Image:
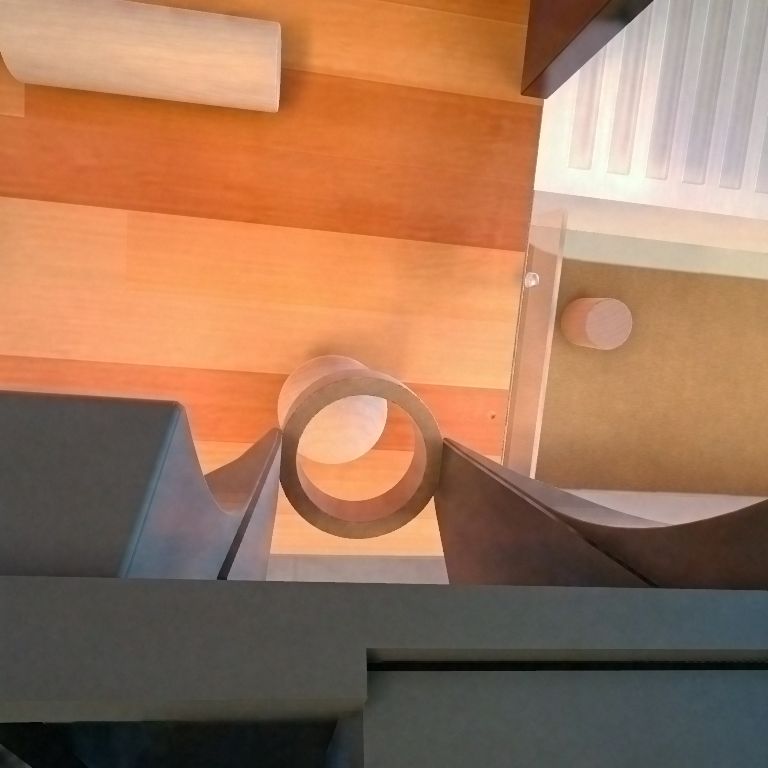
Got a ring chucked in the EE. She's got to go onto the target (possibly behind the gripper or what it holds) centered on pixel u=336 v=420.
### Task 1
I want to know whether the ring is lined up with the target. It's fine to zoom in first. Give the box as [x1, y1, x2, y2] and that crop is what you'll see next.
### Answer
[220, 340, 440, 560]
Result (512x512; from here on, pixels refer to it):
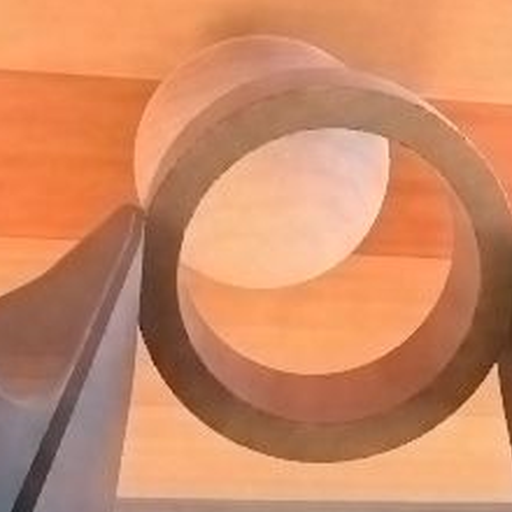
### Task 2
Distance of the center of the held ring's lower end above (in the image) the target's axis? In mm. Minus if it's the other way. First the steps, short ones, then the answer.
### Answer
Leading end at (318, 242), target at (270, 187)
Gap along the axis ≈ 43.6 mm
Pushed straight on, it lands at (289, 169)
Its miss has a component of 17.3 px toward the top of the picture
Scale that way ≈ 6.66 px/mm
Offset = 17.3 / 6.66 = 2.6 mm
=> 2.6
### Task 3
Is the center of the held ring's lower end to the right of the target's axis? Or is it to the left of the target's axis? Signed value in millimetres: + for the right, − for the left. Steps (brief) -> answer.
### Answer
Leading end at (318, 242), target at (270, 187)
Gap along the axis ≈ 43.6 mm
Pushed straight on, it lands at (289, 169)
Its miss has a component of 19.7 px to the right
Scale that way ≈ 6.8 px/mm
Offset = 19.7 / 6.8 = 2.9 mm
=> 2.9
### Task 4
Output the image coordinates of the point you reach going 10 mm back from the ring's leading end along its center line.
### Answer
(326, 265)
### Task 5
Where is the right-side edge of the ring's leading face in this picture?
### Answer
(491, 236)
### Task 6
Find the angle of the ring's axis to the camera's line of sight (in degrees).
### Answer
15
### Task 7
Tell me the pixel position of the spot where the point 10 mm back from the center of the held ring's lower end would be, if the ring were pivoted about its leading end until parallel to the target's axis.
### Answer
(327, 264)
